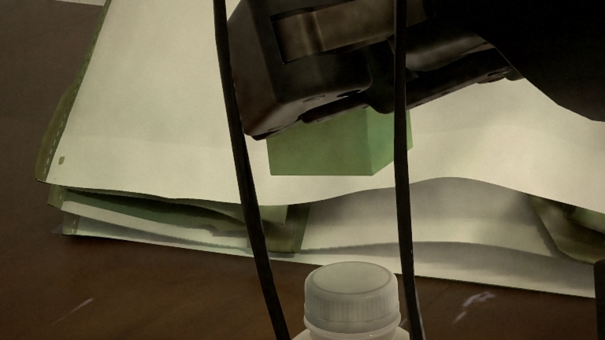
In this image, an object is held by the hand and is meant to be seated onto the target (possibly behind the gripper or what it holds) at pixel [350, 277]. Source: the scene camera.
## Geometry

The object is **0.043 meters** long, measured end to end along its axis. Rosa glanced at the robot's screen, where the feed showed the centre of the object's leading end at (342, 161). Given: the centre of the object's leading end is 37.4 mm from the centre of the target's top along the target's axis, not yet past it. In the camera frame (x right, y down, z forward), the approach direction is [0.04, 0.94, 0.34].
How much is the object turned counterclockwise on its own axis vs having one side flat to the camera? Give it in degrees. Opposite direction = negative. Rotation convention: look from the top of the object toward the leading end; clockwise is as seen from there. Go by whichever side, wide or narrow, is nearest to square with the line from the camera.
-25
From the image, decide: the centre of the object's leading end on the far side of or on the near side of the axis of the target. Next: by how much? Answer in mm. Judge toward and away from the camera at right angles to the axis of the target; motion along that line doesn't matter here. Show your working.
Leading end at (342, 161), target at (350, 277)
Gap along the axis ≈ 37.4 mm
Pushed straight on, it lands at (346, 279)
Its miss has a component of 2.3 px to the near side
Scale that way ≈ 1.36 px/mm
Offset = 2.3 / 1.36 = 1.7 mm
Final answer: 1.7 mm to the near side
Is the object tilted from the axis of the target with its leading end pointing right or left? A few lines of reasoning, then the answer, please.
Leading end at (342, 161)
10 mm back along its center line: (339, 127)
If it were straight, that would be at (341, 128)
The difference has a component of 2.6 px left
At about 3.48 px/mm, that's 2.6 / 3.48 = 0.7 mm
Its top leans asin(0.7 / 10) = 4° that way, so its leading end points right
Final answer: right
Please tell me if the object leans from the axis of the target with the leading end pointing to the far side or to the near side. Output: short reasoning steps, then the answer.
Leading end at (342, 161)
10 mm back along its center line: (339, 127)
If it were straight, that would be at (341, 128)
The difference has a component of 1.1 px to the far side
At about 1.1 px/mm, that's 1.1 / 1.1 = 1.0 mm
Its top leans asin(1.0 / 10) = 6° that way, so its leading end points to the near side
Final answer: near side
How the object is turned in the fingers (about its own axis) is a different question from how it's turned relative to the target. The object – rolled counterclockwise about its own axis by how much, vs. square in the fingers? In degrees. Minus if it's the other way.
33
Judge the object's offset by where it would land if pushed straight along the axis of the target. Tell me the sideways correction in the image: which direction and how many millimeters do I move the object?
Right, 1.3 mm
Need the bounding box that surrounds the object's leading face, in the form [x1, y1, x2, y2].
[269, 147, 413, 176]
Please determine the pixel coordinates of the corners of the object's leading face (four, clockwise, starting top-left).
(269, 175), (315, 147), (413, 147), (372, 176)
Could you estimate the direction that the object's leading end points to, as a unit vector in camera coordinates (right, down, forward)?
[0.11, 0.96, 0.24]
